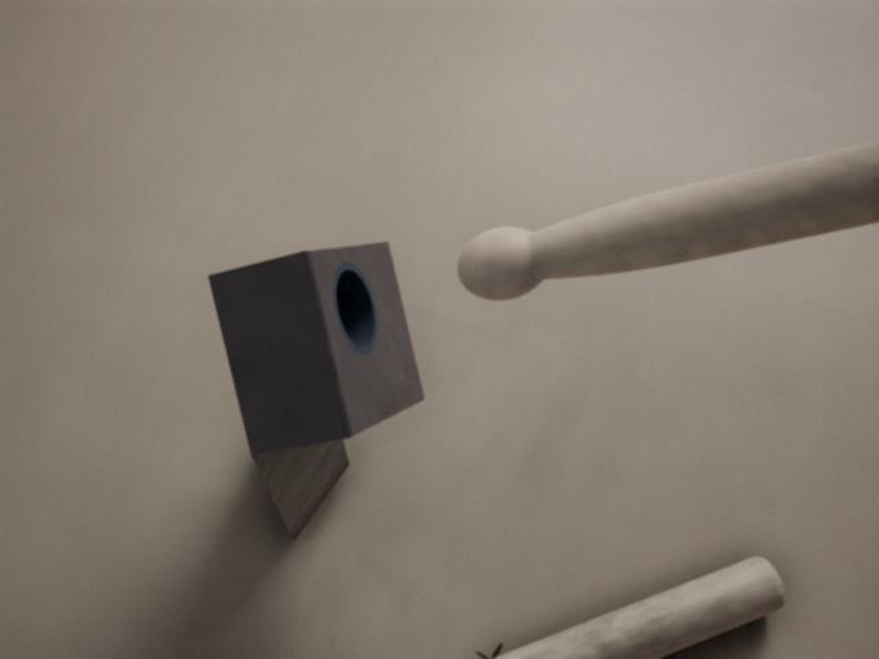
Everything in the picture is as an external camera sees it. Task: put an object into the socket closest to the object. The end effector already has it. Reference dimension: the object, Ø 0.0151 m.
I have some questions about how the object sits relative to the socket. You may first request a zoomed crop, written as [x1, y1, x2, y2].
[220, 30, 740, 550]
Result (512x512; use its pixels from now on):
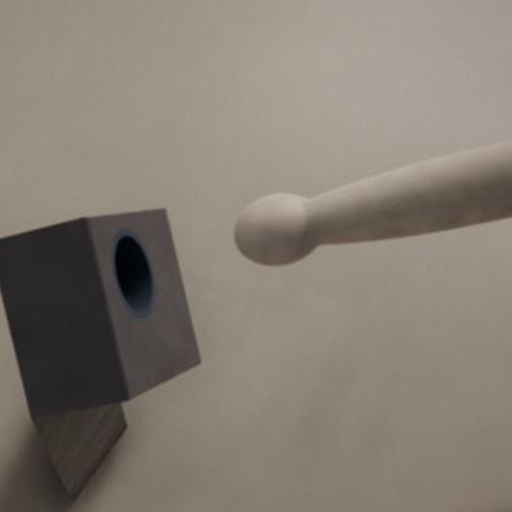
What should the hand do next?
Shift the object 2.3 mm down in the image and 4.7 mm closer to the camera. Then guide it straight in.
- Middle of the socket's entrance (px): (134, 273)
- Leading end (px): (235, 239)
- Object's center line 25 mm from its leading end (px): (348, 215)
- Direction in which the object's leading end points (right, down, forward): [-0.92, 0.18, 0.35]
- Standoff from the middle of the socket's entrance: 23.0 mm
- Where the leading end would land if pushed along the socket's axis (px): (140, 261)
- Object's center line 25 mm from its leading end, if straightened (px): (347, 213)
